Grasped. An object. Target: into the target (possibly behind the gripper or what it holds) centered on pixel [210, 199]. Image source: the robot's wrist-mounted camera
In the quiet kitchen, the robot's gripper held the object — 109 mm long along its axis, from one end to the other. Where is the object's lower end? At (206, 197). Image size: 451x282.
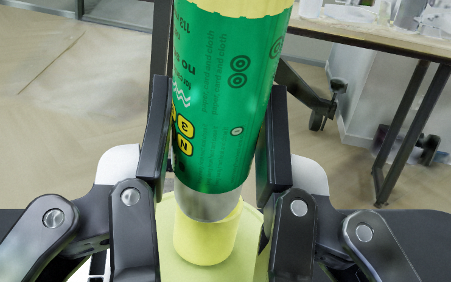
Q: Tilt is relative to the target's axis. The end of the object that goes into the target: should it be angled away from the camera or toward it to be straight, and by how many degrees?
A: Toward the camera, 15°
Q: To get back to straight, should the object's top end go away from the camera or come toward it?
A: Away
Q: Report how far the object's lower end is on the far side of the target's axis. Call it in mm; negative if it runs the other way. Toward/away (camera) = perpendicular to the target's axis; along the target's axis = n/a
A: -14
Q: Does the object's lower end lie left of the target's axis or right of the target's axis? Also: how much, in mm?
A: 2 mm left
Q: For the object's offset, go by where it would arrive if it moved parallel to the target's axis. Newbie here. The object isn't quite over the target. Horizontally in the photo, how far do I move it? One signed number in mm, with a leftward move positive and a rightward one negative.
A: -2 mm
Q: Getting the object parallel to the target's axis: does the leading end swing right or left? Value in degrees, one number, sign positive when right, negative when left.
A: -1
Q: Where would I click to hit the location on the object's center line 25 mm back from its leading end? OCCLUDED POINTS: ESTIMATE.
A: (211, 160)
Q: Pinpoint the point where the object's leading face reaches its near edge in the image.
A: (201, 223)
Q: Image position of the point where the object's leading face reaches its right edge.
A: (235, 202)
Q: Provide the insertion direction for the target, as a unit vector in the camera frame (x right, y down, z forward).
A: [-0.16, 0.82, 0.55]
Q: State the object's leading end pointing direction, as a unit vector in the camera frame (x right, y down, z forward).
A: [-0.12, 0.65, 0.75]
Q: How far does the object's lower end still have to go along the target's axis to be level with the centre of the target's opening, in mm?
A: 12 mm
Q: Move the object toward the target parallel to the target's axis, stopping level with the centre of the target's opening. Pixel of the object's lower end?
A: (202, 218)
